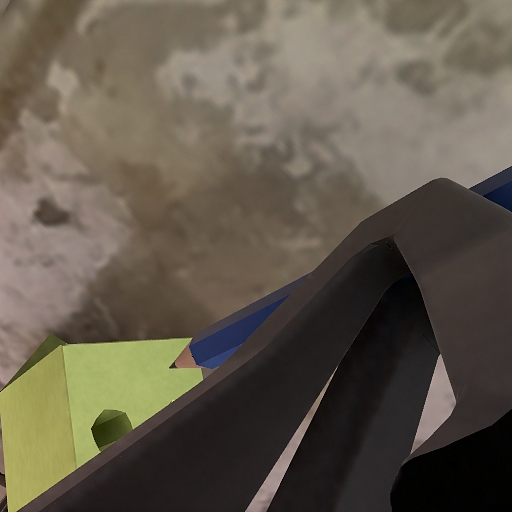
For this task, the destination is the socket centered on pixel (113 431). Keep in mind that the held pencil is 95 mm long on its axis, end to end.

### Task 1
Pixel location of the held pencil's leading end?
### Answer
(169, 367)
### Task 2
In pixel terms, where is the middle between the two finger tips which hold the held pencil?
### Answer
(424, 228)
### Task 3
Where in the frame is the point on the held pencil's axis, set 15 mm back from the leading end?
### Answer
(217, 344)
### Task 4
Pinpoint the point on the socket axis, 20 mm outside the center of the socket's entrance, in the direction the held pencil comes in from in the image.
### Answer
(154, 413)
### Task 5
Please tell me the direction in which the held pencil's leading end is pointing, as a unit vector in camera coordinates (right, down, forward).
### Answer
[-0.68, 0.41, 0.60]
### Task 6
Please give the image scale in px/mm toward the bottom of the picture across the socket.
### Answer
4.3
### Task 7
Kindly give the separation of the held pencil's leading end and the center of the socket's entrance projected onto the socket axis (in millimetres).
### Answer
33
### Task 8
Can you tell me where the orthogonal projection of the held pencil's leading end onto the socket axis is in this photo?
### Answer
(185, 400)
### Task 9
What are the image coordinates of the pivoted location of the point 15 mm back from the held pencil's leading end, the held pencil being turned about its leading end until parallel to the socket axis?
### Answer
(212, 345)
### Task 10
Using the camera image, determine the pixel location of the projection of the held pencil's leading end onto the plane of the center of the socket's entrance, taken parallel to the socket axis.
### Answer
(100, 404)
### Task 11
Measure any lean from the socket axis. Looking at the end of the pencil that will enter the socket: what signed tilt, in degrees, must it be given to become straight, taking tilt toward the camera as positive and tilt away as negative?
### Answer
-6°
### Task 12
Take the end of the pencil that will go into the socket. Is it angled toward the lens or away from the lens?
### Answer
Toward the lens
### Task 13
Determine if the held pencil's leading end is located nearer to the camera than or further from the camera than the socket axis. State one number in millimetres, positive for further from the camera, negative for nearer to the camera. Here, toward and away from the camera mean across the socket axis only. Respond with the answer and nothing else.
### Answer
0
